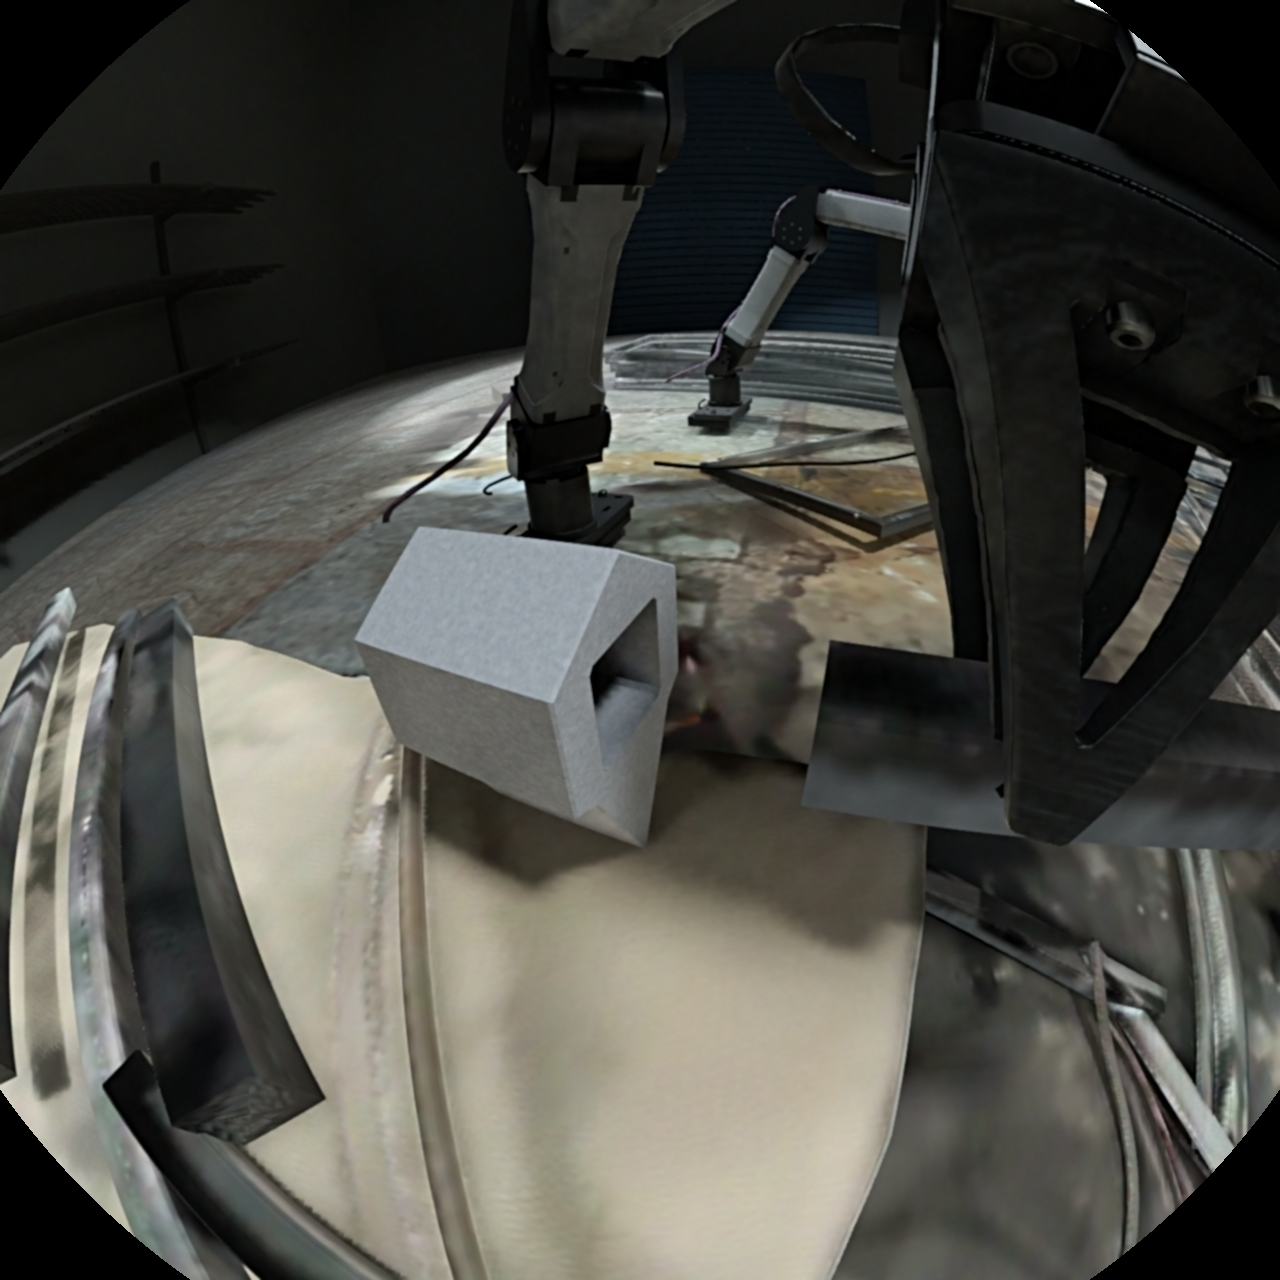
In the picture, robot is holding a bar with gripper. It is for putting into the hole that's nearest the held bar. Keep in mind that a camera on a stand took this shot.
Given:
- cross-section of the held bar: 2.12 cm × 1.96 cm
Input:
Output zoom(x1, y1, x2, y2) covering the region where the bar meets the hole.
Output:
zoom(500, 300, 1160, 960)
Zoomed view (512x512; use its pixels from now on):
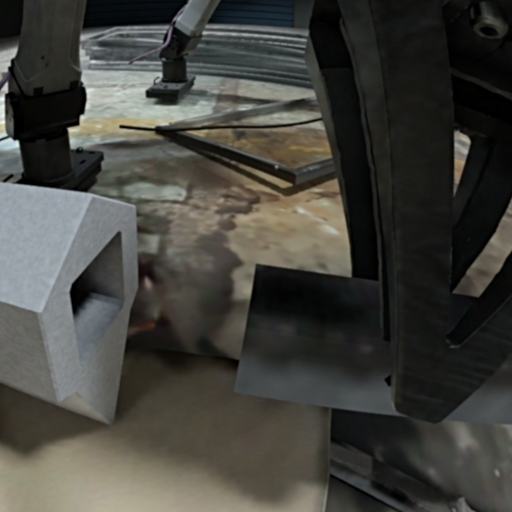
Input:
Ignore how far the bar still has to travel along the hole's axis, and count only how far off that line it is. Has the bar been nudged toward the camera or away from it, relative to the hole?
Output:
Away from it
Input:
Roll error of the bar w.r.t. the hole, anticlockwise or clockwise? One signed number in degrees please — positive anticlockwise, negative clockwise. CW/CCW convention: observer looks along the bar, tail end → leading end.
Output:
-1
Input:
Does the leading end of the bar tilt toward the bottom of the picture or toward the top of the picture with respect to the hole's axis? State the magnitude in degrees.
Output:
4° down
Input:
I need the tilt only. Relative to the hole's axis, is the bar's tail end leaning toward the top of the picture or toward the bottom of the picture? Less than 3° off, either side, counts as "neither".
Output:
Up
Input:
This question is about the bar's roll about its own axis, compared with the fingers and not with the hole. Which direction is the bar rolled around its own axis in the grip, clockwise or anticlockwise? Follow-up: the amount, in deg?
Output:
21° anticlockwise
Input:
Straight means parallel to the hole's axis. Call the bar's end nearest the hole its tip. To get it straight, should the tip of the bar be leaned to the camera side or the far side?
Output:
Lean it 2° to the far side.
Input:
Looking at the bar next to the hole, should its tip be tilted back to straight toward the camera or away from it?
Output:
Its tip should be tilted back away from the camera.
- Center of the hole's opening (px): (101, 297)
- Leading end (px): (245, 326)
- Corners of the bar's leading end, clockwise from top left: (256, 261), (246, 322), (245, 329), (232, 395)
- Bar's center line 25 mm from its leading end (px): (359, 343)
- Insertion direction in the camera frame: [-0.90, -0.19, 0.39]
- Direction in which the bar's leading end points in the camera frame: [-0.93, -0.14, 0.35]
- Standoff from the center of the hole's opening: 30.5 mm
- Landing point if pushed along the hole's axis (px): (113, 295)
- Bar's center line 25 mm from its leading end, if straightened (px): (359, 351)
